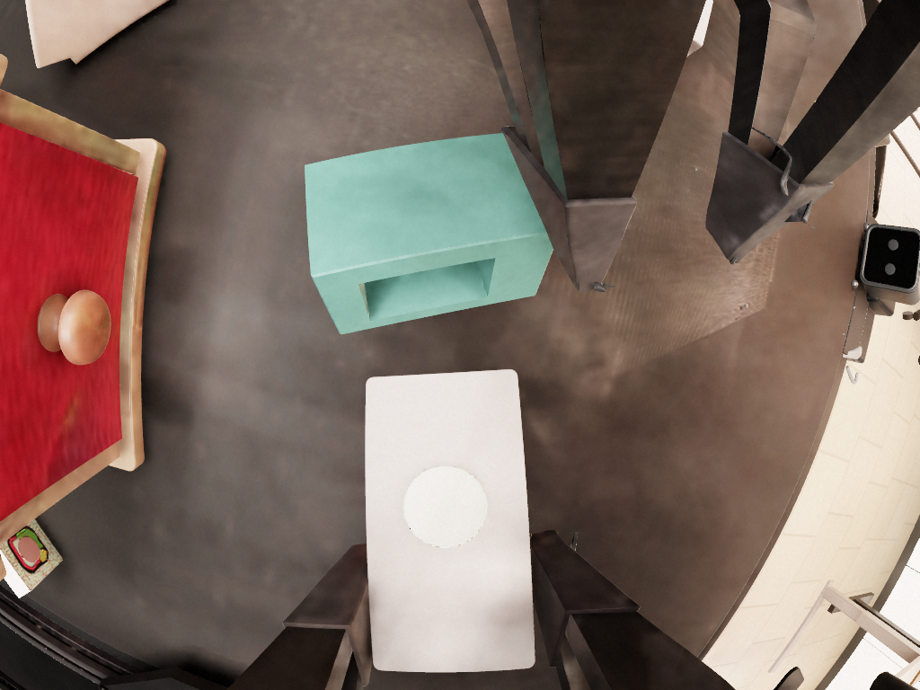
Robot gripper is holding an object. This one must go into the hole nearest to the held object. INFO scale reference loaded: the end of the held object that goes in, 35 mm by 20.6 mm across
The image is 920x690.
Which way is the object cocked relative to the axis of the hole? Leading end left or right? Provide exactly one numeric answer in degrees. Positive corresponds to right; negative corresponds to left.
11.2
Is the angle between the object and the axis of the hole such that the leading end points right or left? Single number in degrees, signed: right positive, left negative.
11.2
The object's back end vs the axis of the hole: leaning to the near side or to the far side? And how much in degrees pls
Far side, 0.4°
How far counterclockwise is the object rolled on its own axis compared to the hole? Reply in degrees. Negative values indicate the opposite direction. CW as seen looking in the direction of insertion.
5.6
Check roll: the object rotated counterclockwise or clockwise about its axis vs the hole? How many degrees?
Counterclockwise, 5.6°
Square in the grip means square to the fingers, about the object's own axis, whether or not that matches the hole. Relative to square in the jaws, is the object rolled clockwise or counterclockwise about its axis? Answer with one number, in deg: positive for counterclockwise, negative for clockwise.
4.5
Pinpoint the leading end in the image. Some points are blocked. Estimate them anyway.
(444, 385)
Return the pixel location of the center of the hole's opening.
(428, 290)
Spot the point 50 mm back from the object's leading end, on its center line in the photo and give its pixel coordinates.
(452, 588)
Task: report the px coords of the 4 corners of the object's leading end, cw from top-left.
(365, 377), (516, 368), (511, 391), (384, 398)
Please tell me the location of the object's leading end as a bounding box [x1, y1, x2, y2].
[365, 368, 516, 398]
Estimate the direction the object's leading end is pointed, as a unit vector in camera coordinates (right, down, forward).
[-0.04, -0.93, 0.36]
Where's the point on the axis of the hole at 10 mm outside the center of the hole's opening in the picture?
(436, 323)
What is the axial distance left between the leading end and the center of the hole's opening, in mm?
27 mm
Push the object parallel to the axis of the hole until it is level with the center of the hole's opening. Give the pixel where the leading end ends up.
(422, 292)
